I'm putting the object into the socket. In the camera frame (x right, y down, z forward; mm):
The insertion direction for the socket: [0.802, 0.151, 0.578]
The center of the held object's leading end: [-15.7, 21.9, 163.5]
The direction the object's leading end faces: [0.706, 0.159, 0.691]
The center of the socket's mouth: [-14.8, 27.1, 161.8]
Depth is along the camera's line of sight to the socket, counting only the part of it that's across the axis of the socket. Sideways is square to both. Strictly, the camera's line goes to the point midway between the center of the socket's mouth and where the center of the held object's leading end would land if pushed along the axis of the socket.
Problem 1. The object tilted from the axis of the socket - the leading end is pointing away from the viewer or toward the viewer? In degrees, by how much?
away, 8 degrees

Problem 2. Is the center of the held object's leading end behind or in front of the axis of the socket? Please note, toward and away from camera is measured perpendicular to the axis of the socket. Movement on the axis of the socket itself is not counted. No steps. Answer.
behind

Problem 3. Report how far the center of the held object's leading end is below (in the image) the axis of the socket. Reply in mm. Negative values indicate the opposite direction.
-5.4
